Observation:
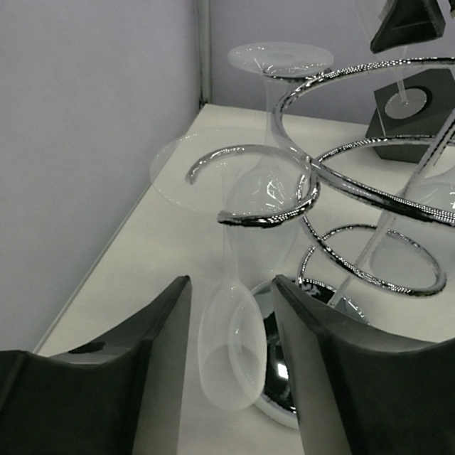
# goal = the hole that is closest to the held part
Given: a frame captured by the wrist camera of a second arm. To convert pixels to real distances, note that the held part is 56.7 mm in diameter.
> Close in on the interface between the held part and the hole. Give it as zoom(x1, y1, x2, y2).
zoom(275, 0, 455, 180)
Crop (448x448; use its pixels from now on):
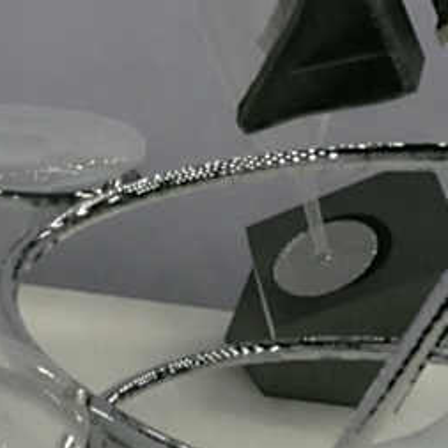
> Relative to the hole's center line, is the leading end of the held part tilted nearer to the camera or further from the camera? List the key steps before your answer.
Leading end at (323, 259)
50 mm back along its center line: (310, 202)
If it were straight, that would be at (319, 205)
The difference has a component of 6.0 px further from the camera
At about 1.37 px/mm, that's 6.0 / 1.37 = 4.4 mm
Its tail end leans asin(4.4 / 50) = 5° that way, so its leading end points nearer to the camera
So: nearer
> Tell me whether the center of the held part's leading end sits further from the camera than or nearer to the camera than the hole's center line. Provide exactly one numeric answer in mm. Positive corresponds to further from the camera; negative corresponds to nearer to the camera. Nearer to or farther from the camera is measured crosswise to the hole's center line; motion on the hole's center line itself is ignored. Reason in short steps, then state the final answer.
Leading end at (323, 259), hole at (338, 251)
Gap along the axis ≈ 7.3 mm
Pushed straight in, it lands at (324, 266)
Its miss has a component of 10.7 px nearer to the camera
Scale that way ≈ 1.28 px/mm
Offset = 10.7 / 1.28 = 8.4 mm
So: -8.4
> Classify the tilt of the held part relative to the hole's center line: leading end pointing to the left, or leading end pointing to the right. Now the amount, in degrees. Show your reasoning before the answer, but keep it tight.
Leading end at (323, 259)
50 mm back along its center line: (310, 202)
If it were straight, that would be at (319, 205)
The difference has a component of 9.7 px to the left
At about 2.03 px/mm, that's 9.7 / 2.03 = 4.8 mm
Its tail end leans asin(4.8 / 50) = 6° that way, so its leading end points to the right
So: right, 6°
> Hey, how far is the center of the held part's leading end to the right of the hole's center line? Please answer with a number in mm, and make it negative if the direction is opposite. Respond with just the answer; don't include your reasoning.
-8.3
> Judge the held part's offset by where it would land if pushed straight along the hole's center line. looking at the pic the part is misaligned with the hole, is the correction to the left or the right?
to the right
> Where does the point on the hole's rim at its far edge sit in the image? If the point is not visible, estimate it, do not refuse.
(336, 215)
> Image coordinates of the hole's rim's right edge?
(392, 238)
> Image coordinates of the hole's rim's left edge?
(288, 264)
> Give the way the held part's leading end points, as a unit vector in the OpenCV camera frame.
[0.60, 0.38, 0.71]
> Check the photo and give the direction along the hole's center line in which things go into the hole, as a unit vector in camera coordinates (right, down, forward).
[0.53, 0.30, 0.79]
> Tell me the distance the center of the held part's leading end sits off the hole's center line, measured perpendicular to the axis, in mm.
11.8 mm
